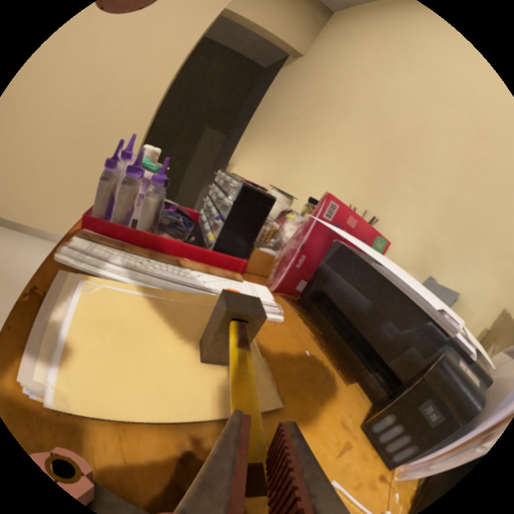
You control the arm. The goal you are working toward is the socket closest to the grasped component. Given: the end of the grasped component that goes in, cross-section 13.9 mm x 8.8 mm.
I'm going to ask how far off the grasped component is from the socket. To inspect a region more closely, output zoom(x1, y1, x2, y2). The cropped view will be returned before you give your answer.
zoom(180, 290, 280, 390)
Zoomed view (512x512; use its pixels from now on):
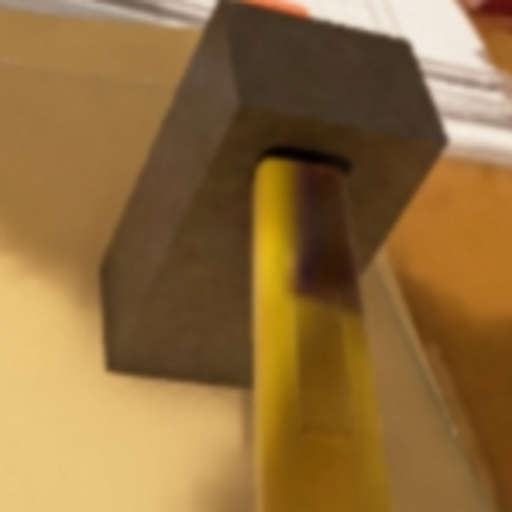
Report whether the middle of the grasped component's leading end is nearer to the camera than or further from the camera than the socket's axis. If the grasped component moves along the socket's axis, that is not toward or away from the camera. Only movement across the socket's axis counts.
Nearer
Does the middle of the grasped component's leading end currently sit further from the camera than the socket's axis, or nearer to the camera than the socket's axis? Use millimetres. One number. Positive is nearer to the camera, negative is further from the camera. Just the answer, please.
2
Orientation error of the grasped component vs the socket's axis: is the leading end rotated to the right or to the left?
Right
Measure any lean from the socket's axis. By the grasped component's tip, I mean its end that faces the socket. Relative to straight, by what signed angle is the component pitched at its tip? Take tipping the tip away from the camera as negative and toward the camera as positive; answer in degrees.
-14.3°
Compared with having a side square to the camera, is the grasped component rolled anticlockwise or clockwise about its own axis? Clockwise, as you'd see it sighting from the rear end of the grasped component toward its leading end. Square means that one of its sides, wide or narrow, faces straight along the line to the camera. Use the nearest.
Clockwise
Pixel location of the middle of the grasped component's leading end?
(298, 178)
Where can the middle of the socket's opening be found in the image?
(301, 173)
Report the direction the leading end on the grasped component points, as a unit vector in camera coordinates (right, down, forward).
[-0.12, -0.25, 0.96]
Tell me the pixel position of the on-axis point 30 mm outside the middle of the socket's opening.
(337, 320)
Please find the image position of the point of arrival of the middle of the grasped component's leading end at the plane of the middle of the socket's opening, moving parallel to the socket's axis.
(295, 164)
